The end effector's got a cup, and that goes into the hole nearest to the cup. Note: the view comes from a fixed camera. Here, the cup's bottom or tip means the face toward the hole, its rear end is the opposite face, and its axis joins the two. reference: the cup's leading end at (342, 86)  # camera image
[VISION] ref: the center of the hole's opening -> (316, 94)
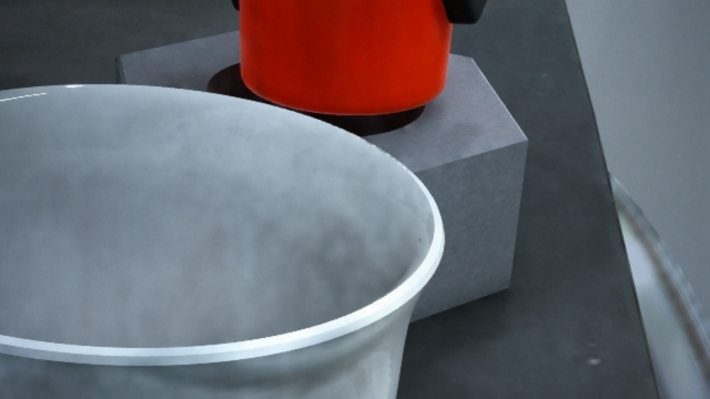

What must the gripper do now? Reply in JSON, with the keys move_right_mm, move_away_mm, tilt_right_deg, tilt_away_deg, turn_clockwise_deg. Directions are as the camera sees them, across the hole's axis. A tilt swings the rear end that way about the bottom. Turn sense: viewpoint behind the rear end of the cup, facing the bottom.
{"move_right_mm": -6.4, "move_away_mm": -2.2, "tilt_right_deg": 2, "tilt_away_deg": -4, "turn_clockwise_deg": 0}
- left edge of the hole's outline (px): (206, 86)
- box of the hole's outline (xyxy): [206, 55, 424, 137]
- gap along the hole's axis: 1.9 mm
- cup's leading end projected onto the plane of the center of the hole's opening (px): (342, 93)
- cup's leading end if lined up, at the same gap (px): (316, 87)
